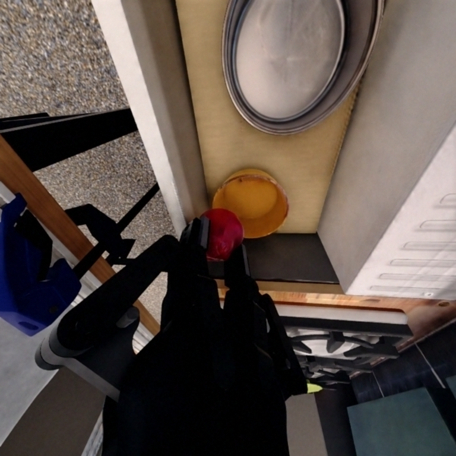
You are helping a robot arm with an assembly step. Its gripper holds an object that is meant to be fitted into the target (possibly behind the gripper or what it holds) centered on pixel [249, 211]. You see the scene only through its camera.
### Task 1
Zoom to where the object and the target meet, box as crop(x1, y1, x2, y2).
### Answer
crop(140, 100, 330, 290)
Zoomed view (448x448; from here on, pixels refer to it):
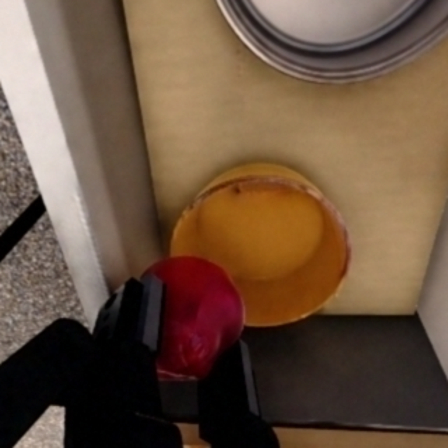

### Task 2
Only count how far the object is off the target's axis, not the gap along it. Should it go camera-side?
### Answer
Yes.

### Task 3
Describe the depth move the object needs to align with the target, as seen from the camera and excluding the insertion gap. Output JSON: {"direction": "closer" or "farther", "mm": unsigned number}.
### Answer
{"direction": "closer", "mm": 4.2}

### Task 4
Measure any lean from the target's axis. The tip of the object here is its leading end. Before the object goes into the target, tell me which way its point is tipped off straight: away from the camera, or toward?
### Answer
Away
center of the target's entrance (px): [258, 262]
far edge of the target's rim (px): [247, 324]
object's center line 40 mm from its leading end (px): [171, 365]
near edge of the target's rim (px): [273, 181]
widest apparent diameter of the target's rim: 173 px
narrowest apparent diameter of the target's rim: 143 px
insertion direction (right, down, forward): [0.11, -0.64, 0.76]
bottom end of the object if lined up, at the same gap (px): [257, 299]
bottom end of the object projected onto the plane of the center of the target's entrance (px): [196, 262]
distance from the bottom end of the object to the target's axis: 29.1 mm
